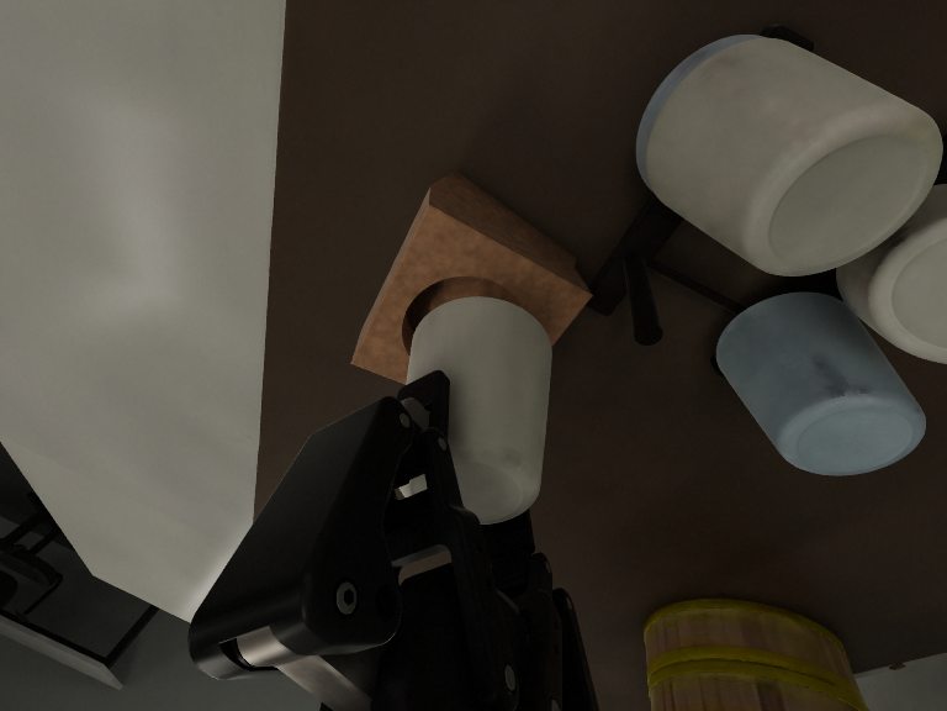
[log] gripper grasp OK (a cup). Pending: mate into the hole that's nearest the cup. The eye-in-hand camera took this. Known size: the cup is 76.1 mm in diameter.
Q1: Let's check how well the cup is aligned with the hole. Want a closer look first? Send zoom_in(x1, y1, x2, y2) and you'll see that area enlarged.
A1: zoom_in(270, 140, 670, 540)
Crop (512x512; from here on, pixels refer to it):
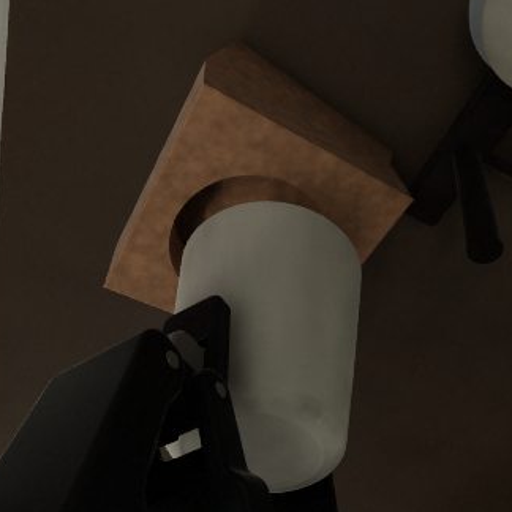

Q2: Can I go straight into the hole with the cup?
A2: No. Swing the cup's back end 9° to the right and 5° nearer to the camera, pivoting on its leading end. Move the cup 8 mm to the left and 10 mm further from the camera. Then slide it straight in.

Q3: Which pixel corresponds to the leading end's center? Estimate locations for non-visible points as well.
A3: [270, 277]

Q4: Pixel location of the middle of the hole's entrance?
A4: [249, 249]

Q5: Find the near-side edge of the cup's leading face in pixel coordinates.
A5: [261, 200]

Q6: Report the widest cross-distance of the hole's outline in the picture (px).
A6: 160 px

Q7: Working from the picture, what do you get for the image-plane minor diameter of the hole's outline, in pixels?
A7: 136 px

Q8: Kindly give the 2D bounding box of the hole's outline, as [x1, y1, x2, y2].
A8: [169, 175, 329, 311]

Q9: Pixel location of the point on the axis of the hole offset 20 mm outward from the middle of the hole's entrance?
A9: [251, 272]

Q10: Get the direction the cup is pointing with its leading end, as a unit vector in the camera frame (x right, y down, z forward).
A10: [0.09, -0.65, 0.76]

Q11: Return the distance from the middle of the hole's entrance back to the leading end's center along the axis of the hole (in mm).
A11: 40 mm

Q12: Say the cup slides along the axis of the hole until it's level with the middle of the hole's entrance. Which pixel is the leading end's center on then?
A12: [264, 230]

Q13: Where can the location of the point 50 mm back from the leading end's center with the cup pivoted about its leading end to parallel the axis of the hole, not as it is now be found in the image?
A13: [281, 360]
